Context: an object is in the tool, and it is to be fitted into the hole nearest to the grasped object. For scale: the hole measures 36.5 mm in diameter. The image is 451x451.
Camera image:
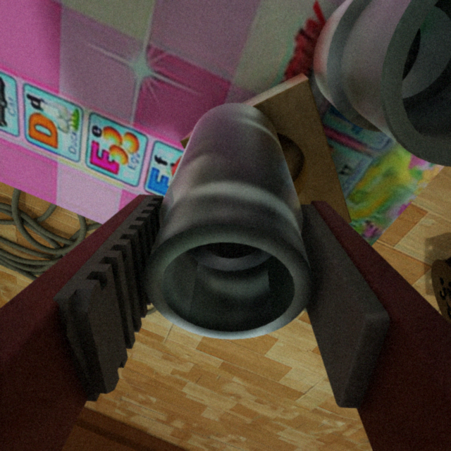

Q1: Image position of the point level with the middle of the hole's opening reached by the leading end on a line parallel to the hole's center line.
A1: [234, 147]
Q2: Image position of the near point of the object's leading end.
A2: [245, 104]
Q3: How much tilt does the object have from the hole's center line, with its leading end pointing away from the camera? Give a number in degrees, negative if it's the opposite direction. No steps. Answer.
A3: -3
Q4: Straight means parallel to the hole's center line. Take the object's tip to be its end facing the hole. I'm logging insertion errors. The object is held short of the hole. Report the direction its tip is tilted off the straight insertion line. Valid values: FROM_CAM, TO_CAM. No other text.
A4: TO_CAM
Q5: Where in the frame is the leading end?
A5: [233, 149]
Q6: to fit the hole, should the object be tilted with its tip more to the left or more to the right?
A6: right
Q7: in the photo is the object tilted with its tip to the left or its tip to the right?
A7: left
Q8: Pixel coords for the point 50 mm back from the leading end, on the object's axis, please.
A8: [230, 222]
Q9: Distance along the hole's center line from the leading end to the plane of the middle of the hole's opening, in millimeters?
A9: 3.1 mm
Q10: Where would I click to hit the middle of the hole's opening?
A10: [263, 174]
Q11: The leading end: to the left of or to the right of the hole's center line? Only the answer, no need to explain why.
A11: left
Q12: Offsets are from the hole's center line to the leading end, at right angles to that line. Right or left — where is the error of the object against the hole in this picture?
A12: Left
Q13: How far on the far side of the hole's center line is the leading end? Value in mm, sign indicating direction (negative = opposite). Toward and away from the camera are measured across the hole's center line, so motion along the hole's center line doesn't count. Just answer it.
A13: -8.2
